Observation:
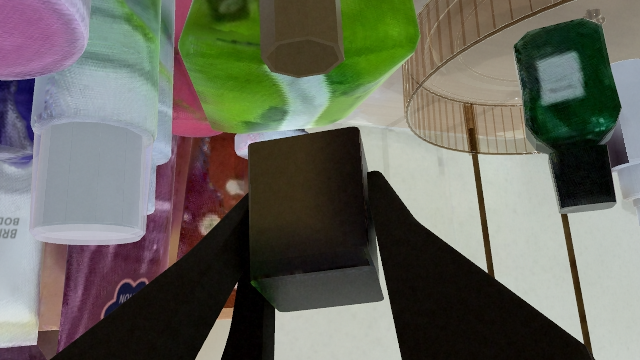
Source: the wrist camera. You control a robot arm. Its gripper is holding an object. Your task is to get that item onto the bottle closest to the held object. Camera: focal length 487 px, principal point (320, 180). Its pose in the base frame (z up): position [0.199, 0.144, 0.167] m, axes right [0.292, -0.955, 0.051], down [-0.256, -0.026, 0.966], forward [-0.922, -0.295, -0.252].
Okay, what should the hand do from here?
Tilt the object's rear end 16° away from the viewer, pivoting on its leading end. Shift the object 2 mm to the left. Then guide it straight on.

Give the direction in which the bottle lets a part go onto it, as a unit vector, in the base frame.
[0.00, 0.00, -1.00]

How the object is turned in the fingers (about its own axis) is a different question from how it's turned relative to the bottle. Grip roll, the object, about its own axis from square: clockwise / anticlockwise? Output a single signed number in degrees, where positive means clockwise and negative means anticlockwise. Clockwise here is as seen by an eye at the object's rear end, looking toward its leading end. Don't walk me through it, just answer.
0

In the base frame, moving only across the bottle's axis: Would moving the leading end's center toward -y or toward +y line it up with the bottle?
+y

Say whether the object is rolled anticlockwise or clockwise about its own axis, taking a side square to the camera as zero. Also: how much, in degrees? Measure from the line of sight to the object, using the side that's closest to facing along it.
anticlockwise, 10°
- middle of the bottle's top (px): (303, 58)
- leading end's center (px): (314, 168)
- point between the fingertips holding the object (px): (317, 198)
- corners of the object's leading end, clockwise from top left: (245, 143), (358, 125), (372, 189), (279, 202)
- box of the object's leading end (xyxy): [245, 125, 372, 202]
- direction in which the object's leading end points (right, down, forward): [-0.06, -0.86, 0.51]
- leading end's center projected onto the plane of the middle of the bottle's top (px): (308, 59)
